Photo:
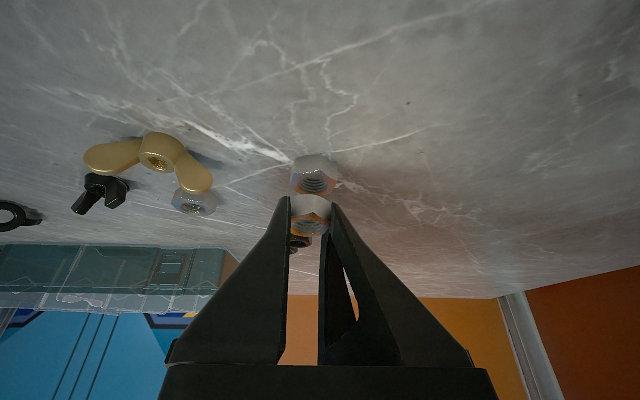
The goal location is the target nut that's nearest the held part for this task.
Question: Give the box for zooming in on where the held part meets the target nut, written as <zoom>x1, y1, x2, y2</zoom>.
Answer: <zoom>260, 150, 360, 250</zoom>
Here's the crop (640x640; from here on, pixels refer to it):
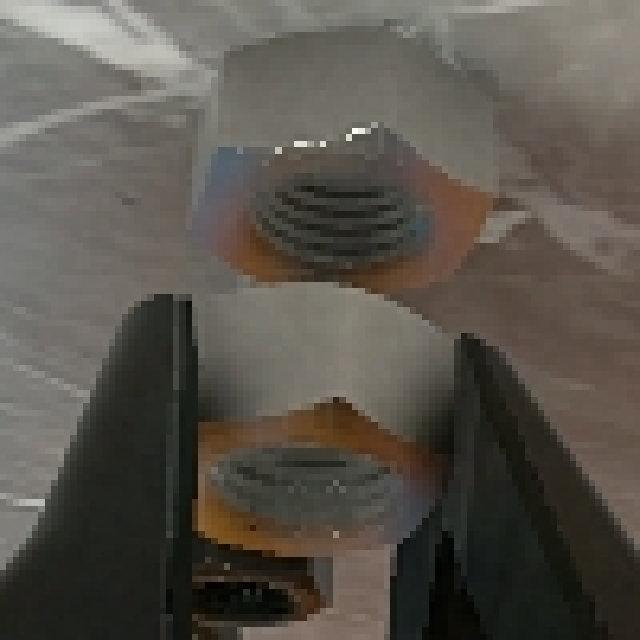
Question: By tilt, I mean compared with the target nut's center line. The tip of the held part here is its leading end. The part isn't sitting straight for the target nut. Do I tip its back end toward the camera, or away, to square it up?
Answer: Away
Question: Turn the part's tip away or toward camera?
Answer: toward
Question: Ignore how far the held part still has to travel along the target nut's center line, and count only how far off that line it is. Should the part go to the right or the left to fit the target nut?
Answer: It should go to the right.
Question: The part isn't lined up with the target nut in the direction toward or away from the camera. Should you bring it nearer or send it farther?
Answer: Nearer
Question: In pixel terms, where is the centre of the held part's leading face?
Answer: (308,360)
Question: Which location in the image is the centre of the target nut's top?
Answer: (338,230)
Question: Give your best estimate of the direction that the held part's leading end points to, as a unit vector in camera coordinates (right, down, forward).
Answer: [0.02, -0.84, 0.55]
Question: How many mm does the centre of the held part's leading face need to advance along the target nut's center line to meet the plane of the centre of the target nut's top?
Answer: 11.1 mm
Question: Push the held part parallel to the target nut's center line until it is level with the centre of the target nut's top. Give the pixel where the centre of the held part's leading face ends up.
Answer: (313,244)
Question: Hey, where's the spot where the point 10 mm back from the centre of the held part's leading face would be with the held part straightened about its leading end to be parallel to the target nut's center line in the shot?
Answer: (303,474)
